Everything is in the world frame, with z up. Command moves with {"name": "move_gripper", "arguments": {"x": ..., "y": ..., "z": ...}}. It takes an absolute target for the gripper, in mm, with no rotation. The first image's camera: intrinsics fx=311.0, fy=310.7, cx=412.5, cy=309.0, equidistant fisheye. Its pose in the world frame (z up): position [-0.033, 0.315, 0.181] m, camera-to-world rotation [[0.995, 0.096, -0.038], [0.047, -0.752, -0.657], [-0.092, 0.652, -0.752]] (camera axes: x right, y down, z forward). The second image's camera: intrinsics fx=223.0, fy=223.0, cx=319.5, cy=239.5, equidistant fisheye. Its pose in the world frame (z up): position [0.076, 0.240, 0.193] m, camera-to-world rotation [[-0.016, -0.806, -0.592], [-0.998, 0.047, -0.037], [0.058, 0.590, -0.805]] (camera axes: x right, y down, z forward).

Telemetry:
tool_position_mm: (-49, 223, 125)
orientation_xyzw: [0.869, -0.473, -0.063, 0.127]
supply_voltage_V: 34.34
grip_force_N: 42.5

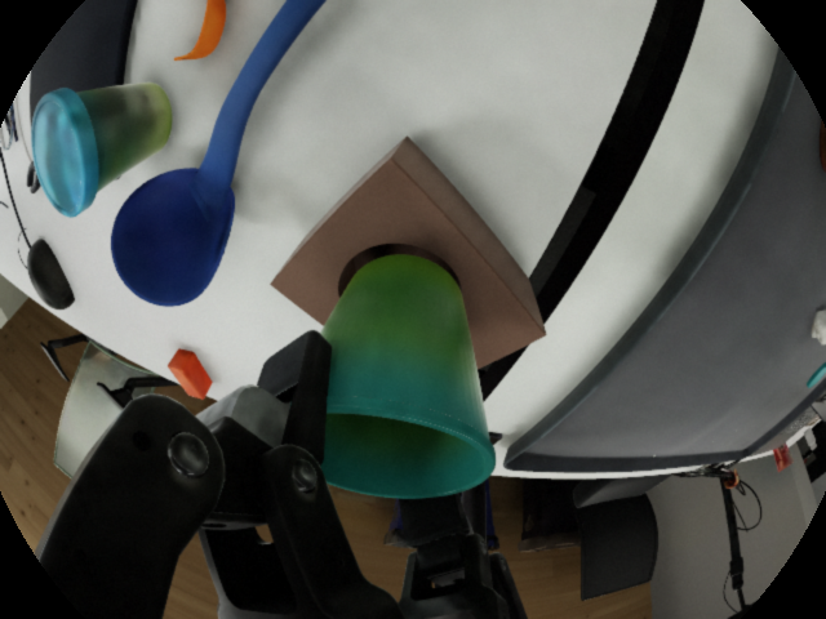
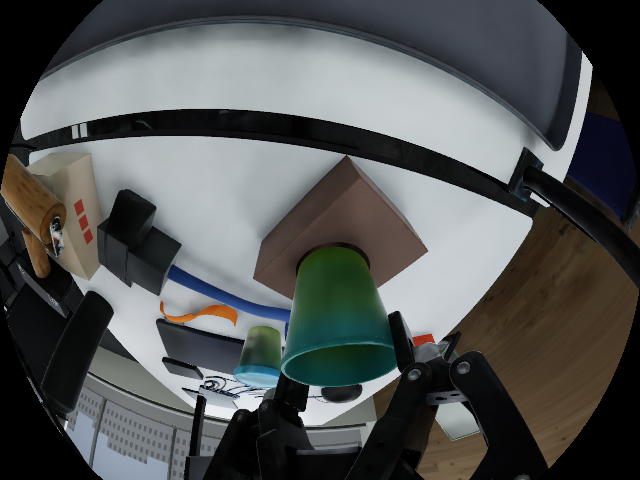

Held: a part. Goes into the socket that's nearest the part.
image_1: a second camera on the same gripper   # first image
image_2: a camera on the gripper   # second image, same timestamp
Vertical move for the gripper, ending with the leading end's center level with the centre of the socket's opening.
{"name": "move_gripper", "arguments": {"x": -49, "y": 223, "z": 122}}
